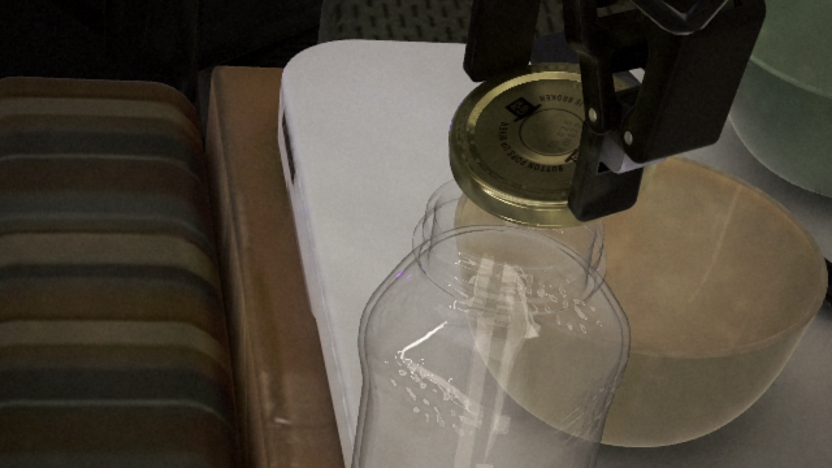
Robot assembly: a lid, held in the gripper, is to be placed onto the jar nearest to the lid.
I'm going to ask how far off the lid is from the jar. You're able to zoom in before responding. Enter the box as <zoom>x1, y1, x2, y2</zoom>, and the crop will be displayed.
<zoom>250, 0, 710, 460</zoom>
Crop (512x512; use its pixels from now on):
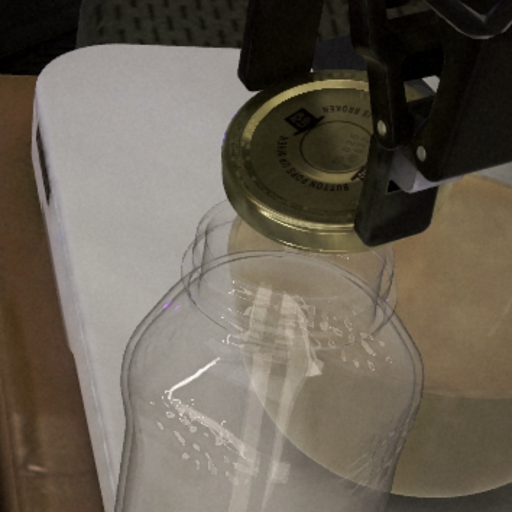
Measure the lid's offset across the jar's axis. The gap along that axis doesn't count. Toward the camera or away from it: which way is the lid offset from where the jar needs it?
Away
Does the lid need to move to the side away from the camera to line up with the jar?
No
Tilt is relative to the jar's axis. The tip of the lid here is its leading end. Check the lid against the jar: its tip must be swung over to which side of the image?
Left
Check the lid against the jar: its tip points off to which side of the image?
Right
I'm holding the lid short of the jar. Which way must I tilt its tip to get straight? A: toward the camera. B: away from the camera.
A
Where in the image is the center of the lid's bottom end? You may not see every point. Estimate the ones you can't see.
[337, 170]
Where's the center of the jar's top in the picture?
[296, 242]
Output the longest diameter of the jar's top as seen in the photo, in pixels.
200 px
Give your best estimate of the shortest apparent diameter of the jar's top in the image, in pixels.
106 px
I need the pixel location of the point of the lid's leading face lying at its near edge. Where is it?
[327, 255]
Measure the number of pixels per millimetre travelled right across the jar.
3.5
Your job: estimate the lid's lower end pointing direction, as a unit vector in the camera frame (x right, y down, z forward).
[0.05, 0.68, 0.73]
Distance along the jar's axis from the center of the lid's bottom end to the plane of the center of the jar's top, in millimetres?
15.5 mm
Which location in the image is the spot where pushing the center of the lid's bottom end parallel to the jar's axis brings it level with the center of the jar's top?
[329, 215]
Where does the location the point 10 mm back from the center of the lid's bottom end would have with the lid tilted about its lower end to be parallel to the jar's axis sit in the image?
[343, 141]
